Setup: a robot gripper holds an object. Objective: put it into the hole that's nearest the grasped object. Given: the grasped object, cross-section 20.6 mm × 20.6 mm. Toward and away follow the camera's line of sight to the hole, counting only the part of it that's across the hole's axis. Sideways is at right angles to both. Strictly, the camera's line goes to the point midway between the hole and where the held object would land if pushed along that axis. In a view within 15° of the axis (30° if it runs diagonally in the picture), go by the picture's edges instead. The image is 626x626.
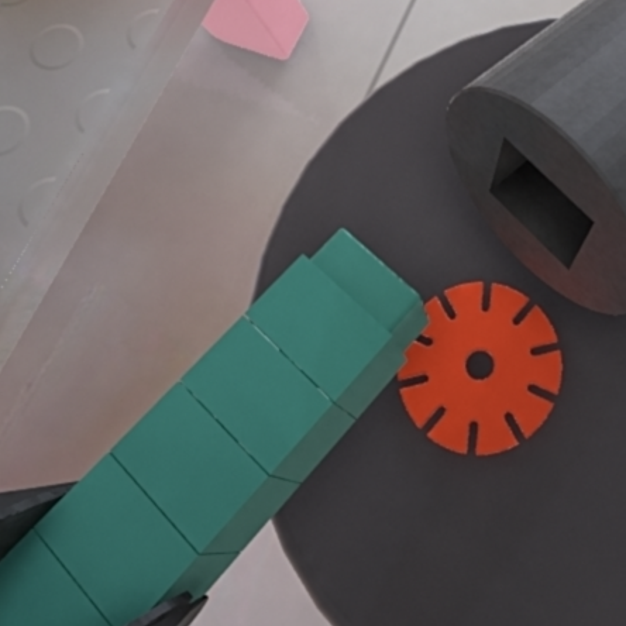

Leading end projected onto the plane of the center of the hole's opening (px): [493, 188]
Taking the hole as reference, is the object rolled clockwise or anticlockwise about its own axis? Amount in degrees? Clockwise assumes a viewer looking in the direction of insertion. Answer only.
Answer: 3 degrees anticlockwise
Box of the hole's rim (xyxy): [489, 136, 594, 270]
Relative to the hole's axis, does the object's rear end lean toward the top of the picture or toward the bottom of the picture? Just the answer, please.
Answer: Down
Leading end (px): [387, 276]
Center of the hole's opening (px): [537, 205]
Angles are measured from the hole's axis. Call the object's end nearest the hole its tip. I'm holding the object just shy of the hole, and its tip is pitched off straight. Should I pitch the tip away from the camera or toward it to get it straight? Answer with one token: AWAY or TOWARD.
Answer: AWAY
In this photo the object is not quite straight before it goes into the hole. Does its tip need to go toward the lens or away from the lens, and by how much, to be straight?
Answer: Away from the lens, 8°
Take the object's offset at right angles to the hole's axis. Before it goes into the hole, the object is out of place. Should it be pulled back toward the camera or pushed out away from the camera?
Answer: Pulled back
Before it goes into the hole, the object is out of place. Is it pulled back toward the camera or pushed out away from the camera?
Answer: Pushed out
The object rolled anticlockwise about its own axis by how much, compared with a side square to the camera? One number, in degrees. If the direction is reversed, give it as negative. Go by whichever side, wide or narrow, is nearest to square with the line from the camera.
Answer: +17
